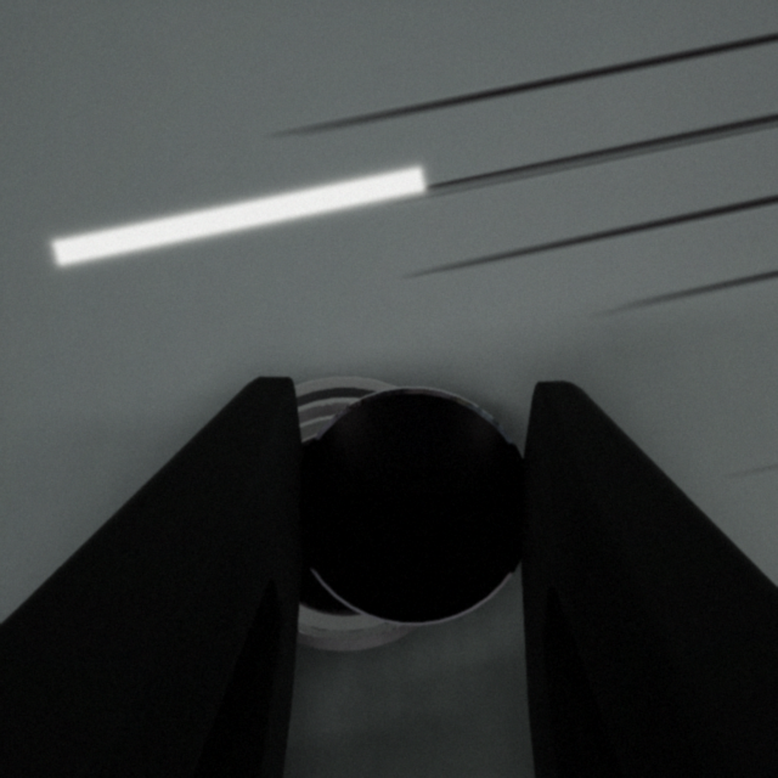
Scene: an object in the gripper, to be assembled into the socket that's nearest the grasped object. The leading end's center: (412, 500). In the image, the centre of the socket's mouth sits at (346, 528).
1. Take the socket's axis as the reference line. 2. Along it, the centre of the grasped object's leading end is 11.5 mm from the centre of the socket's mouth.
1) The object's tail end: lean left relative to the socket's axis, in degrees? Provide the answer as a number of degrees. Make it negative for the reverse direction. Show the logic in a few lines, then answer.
Leading end at (412, 500)
10 mm back along its center line: (411, 531)
If it were straight, that would be at (426, 531)
The difference has a component of 14.3 px left
At about 13.46 px/mm, that's 14.3 / 13.46 = 1.1 mm
Its tail end leans asin(1.1 / 10) = 6° that way, so its leading end points right
So: 6
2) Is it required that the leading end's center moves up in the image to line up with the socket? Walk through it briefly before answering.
Leading end at (412, 500), socket at (346, 528)
Gap along the axis ≈ 11.5 mm
Pushed straight in, it lands at (400, 475)
Its miss has a component of 52.5 px up in the image
Scale that way ≈ 9.79 px/mm
Offset = 52.5 / 9.79 = 5.4 mm
So: no
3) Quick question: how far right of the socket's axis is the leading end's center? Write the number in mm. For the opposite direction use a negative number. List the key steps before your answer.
Leading end at (412, 500), socket at (346, 528)
Gap along the axis ≈ 11.5 mm
Pushed straight in, it lands at (400, 475)
Its miss has a component of 54.3 px right
Scale that way ≈ 9.94 px/mm
Offset = 54.3 / 9.94 = 5.5 mm
So: 5.5
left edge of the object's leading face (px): (296, 500)
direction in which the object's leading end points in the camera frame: [0.03, -0.08, 1.00]
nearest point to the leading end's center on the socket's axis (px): (349, 562)
